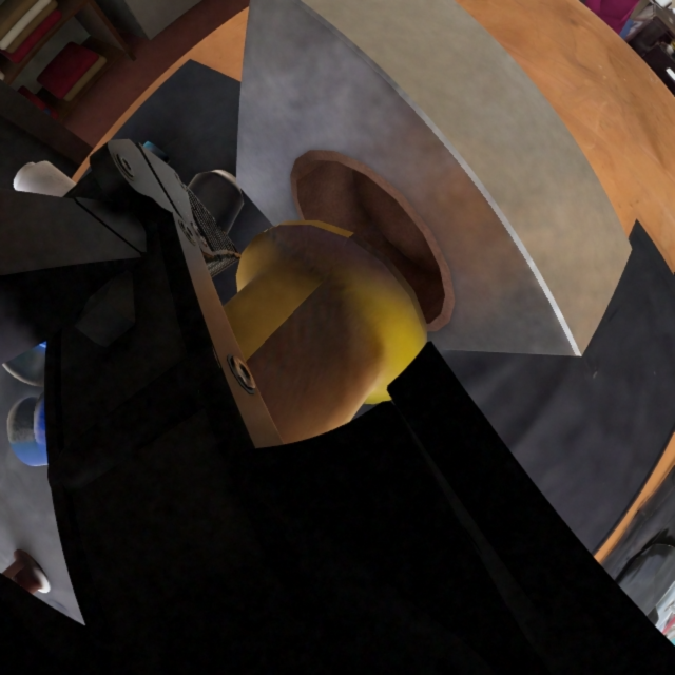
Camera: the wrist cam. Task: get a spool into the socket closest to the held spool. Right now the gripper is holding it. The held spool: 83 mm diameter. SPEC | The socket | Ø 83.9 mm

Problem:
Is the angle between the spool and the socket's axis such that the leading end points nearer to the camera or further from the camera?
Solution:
Further

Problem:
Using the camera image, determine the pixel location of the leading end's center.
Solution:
(324, 321)

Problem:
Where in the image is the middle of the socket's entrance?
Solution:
(362, 248)

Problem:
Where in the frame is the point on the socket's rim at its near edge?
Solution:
(403, 207)

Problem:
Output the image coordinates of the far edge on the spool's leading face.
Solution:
(282, 358)

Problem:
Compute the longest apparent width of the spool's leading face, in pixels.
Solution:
212

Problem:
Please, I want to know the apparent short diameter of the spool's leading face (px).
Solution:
145

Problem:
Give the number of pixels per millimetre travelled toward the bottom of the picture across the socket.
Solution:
2.4

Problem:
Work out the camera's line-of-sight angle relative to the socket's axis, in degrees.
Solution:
65

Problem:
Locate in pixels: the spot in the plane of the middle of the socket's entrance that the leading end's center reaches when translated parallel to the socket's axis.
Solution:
(381, 269)

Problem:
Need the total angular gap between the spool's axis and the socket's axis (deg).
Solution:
29
